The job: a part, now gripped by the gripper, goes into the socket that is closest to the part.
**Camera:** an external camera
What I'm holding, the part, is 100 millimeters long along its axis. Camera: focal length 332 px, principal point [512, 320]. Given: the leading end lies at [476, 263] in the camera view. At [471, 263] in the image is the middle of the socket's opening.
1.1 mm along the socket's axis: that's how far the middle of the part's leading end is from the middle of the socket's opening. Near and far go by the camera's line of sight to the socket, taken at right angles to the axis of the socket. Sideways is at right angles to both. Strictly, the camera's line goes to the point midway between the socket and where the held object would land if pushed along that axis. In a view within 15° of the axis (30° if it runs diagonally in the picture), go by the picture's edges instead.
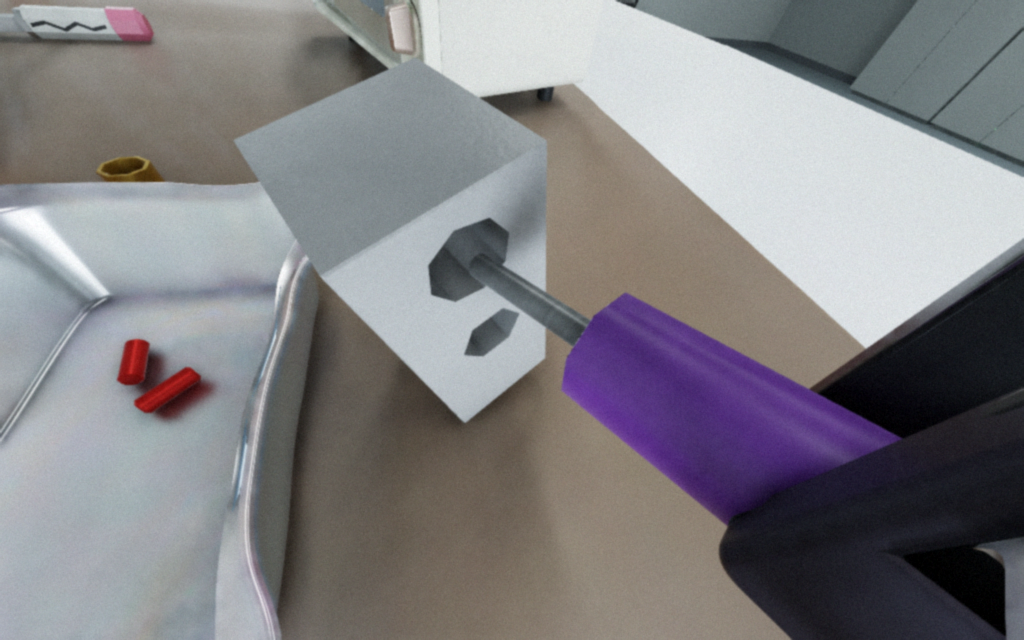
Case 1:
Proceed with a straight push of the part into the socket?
No. Swing the part's back end 8.4 degrees to the left and 7.9 degrees away from the viewer, pivoting on its leading end. Then push it straight in.

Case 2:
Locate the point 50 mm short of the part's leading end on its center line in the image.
[671, 392]

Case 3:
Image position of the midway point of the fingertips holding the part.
[831, 532]

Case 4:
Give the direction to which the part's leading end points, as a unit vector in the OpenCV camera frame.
[-0.67, -0.50, 0.55]

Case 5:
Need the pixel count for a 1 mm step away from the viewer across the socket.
2.5

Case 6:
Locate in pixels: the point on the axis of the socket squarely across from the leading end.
[473, 265]

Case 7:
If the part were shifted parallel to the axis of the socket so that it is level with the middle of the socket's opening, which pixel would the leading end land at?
[474, 261]

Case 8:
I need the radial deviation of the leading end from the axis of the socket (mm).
0.9 mm
